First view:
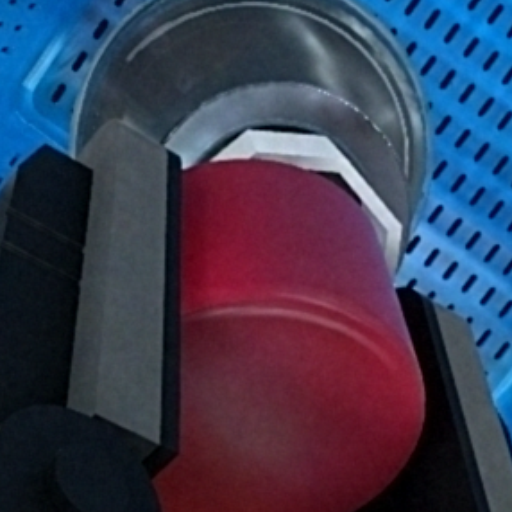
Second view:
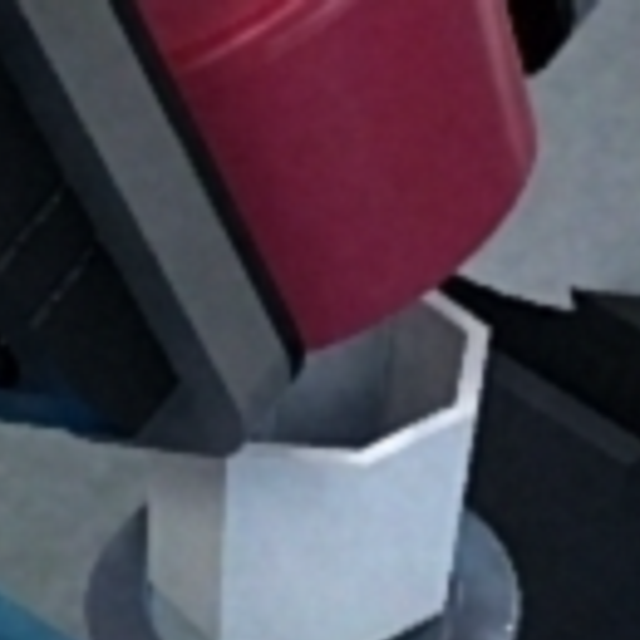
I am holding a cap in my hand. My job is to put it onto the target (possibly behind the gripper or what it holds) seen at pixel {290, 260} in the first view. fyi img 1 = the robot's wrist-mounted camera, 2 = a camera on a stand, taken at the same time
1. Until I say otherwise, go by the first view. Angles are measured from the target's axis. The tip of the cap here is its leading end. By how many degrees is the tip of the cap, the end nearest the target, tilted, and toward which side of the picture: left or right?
2.3° to the left
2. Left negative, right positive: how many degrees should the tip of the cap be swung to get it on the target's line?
2.3°
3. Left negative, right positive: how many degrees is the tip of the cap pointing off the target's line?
-2.3°
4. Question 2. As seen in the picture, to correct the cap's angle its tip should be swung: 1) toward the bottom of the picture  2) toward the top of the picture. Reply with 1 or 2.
1
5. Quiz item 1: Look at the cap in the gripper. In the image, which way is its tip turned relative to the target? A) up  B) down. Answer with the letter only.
A
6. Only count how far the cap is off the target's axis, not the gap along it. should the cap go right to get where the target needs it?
yes
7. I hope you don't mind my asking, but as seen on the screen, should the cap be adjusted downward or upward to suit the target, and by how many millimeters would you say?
Upward, 0.7 mm
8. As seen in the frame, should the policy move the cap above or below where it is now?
Above
